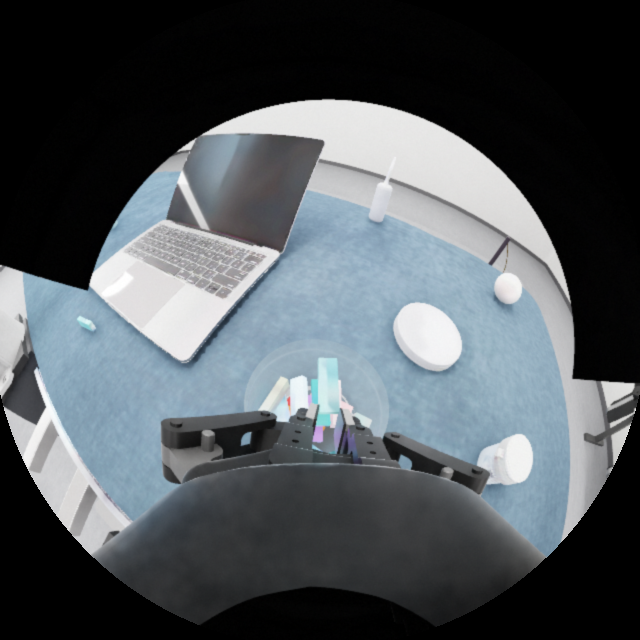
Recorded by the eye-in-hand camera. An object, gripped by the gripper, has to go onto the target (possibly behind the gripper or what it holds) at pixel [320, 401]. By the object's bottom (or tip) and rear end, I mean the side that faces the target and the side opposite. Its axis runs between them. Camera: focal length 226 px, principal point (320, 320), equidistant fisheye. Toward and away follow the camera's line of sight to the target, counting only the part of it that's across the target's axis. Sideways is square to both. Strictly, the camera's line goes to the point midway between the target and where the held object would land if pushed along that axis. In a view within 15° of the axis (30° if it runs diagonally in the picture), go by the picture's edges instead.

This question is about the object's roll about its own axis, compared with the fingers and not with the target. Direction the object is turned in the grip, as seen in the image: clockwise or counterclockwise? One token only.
counterclockwise
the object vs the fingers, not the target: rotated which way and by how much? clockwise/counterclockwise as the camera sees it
counterclockwise, 11°
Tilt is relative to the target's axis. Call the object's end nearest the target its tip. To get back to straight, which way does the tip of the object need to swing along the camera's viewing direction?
Toward the camera
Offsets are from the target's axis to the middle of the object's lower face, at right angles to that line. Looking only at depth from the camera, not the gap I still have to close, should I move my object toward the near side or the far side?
Toward the near side.
